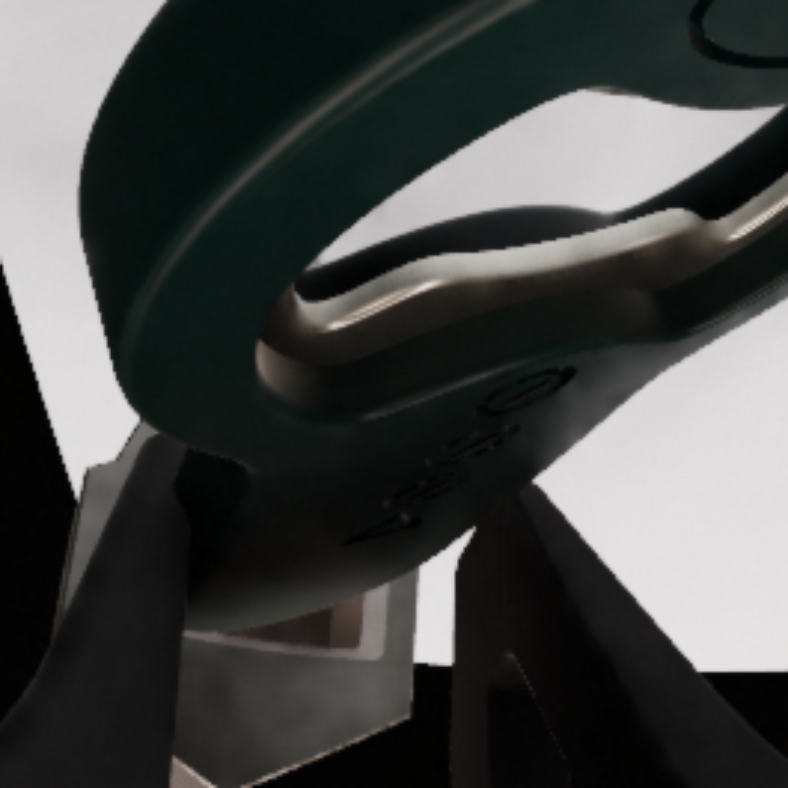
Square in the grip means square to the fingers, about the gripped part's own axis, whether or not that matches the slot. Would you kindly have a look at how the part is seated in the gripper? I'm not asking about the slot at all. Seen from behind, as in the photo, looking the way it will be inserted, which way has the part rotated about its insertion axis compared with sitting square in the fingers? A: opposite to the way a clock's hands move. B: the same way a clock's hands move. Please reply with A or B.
A

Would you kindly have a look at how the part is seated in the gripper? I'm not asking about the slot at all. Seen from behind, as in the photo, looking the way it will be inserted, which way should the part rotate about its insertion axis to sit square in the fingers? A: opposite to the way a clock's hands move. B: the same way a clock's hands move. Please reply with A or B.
B

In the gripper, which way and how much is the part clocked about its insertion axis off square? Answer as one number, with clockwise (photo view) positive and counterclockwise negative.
-22°

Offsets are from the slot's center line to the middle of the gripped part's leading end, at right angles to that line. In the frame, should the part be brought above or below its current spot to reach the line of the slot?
Above

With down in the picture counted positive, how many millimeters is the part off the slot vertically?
1.7 mm

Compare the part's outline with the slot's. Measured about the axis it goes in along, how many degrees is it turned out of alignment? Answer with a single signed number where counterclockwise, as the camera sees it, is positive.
+24 degrees
